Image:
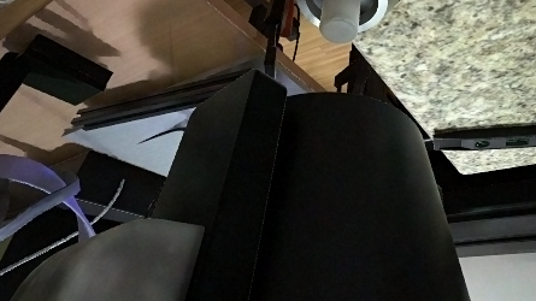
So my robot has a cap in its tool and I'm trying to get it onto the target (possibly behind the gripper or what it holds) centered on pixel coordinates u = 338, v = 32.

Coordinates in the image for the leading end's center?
(323, 164)

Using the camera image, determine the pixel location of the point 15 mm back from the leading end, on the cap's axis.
(325, 222)

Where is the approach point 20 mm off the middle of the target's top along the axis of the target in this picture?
(332, 85)

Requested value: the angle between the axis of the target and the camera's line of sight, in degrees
46

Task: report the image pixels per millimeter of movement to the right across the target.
3.3

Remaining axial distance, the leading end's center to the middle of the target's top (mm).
39.9 mm

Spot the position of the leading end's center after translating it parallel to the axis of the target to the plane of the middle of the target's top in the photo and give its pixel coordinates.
(337, 46)

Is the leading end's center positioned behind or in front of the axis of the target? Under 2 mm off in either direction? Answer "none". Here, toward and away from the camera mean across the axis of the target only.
Behind

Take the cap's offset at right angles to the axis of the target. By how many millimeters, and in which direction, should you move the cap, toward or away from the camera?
6.2 mm toward the camera

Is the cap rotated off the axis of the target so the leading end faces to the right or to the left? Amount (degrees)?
7° left

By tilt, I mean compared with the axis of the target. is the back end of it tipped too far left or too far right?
right

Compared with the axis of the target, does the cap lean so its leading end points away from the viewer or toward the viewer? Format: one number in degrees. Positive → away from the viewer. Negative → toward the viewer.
12

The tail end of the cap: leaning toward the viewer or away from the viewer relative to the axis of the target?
Toward
